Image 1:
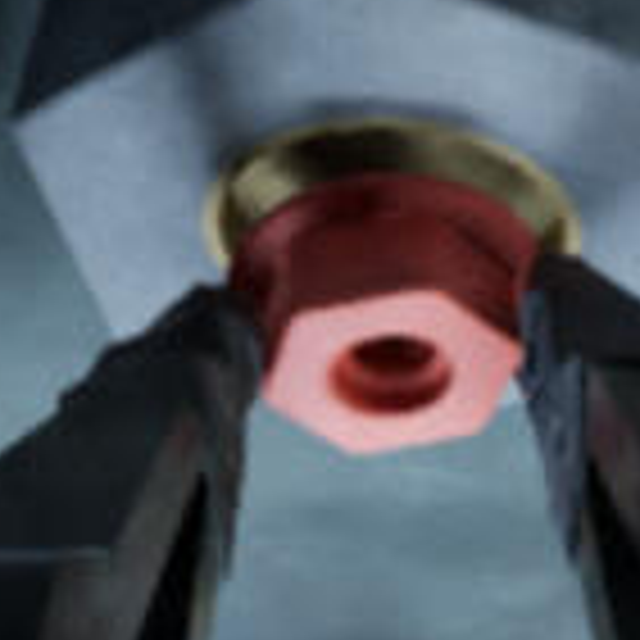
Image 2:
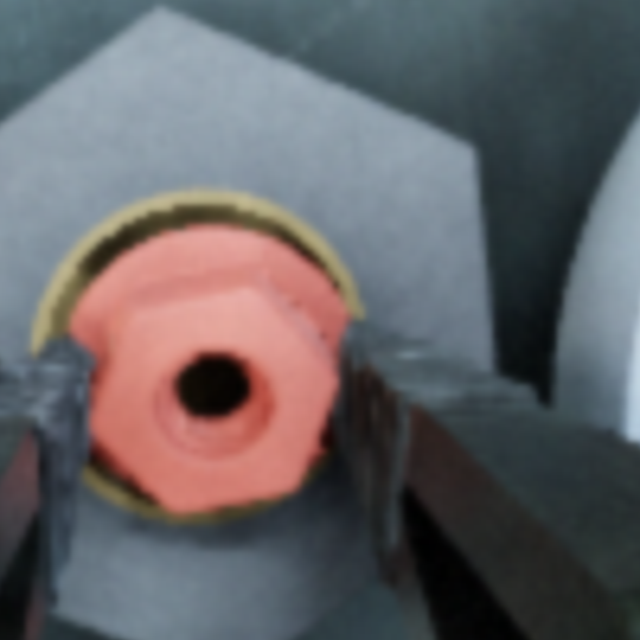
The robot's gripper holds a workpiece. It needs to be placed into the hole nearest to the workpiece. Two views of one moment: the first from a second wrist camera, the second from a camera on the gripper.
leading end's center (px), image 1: (385, 285)
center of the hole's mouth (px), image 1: (391, 240)
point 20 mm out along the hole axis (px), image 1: (379, 399)
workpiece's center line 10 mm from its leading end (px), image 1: (390, 356)
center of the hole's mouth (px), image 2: (202, 360)
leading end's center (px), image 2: (211, 367)
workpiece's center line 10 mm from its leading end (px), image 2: (213, 397)
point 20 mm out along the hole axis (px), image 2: (227, 393)
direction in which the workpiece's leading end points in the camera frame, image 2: [0.01, -0.16, 0.99]
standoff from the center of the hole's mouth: 0.0058 m
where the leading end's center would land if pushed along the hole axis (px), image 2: (204, 359)
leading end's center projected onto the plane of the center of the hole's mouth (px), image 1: (389, 241)
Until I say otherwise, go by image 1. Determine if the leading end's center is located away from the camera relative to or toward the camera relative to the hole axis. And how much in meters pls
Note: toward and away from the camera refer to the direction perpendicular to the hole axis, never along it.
away, 0.0002 m
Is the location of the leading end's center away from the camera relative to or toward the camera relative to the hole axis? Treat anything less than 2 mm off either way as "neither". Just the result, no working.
neither
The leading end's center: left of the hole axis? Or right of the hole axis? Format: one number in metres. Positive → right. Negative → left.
-0.0002
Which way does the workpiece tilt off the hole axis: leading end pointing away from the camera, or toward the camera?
away
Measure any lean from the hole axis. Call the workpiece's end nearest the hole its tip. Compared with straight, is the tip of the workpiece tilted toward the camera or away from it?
The tip is tilted 9° away from the camera.
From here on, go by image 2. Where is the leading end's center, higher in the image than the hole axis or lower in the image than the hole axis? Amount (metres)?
higher, 0.0002 m
